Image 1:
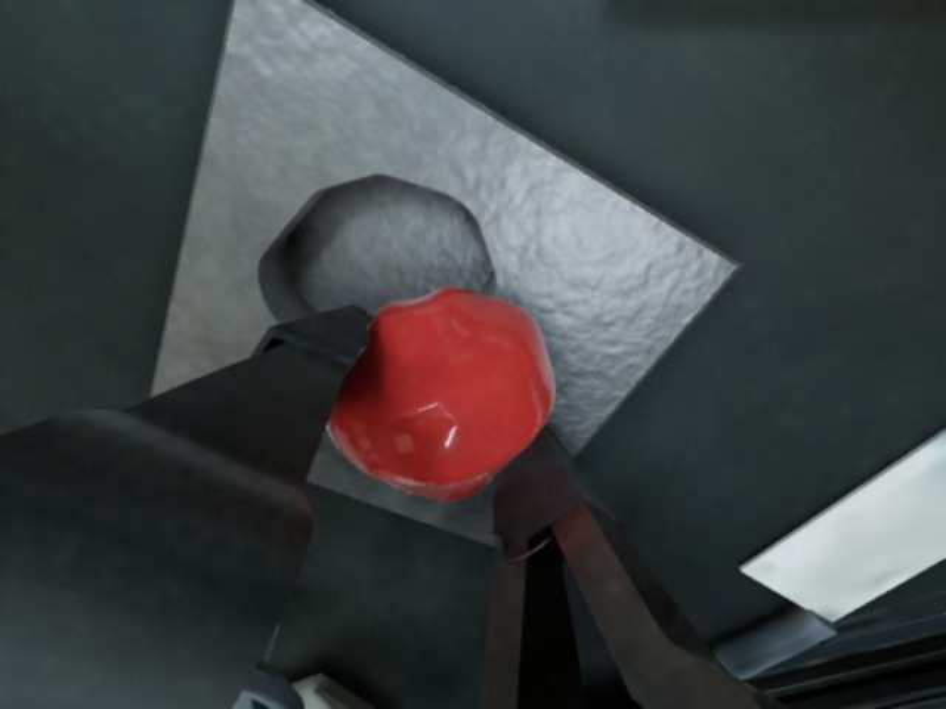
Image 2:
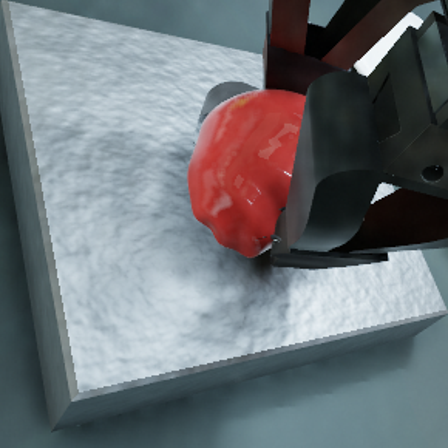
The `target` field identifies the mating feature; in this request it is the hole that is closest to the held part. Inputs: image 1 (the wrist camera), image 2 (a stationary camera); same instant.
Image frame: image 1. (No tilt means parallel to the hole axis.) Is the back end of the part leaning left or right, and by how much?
Right, 6°

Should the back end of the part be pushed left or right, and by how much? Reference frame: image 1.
Left, 6°

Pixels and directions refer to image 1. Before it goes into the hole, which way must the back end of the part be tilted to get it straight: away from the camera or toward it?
The back end must be tilted 3° away from the camera.

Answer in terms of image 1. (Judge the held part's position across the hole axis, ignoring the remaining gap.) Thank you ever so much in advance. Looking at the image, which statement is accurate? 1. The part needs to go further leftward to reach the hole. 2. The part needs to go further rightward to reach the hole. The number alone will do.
1

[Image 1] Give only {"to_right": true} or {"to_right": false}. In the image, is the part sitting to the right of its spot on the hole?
{"to_right": true}

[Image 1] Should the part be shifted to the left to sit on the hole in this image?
Yes

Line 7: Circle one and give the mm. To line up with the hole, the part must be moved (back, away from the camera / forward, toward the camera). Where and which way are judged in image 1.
Forward, toward the camera, 16 mm

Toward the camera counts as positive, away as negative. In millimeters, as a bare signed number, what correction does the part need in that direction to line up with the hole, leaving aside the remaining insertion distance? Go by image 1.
16
